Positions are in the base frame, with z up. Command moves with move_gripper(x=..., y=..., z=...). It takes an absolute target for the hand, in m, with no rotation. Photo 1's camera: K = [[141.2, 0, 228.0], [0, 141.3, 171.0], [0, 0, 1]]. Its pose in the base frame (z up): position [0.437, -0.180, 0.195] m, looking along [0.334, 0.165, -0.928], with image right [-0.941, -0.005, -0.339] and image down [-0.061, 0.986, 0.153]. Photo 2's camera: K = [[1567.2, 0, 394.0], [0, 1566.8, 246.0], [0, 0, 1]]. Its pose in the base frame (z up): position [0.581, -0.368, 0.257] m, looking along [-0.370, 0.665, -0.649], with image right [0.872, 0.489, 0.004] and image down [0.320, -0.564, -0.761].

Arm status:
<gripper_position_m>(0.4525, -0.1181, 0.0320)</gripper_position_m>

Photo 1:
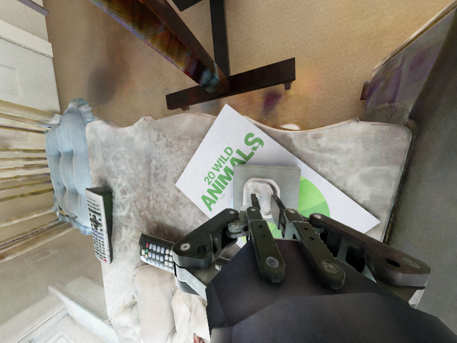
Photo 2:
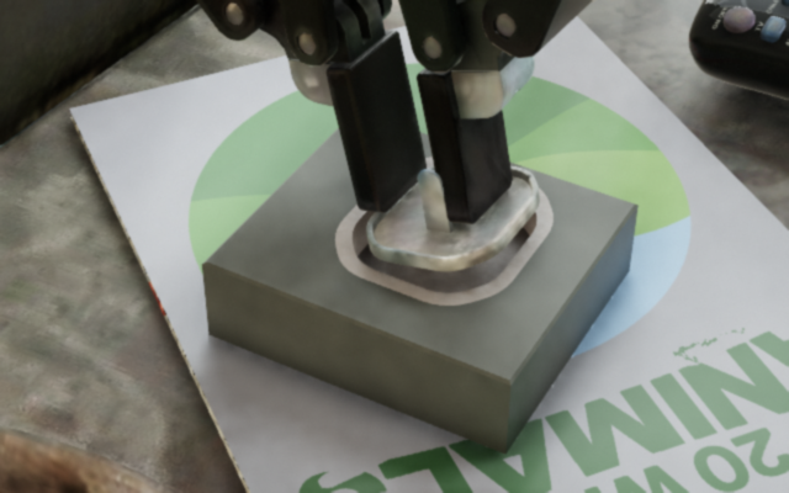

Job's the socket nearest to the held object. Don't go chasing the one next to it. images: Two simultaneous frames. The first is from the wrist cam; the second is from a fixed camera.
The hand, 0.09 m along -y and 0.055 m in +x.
move_gripper(x=0.5075, y=-0.2081, z=0.0320)

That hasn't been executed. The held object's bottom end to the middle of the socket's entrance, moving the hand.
move_gripper(x=0.4493, y=-0.1164, z=0.0275)
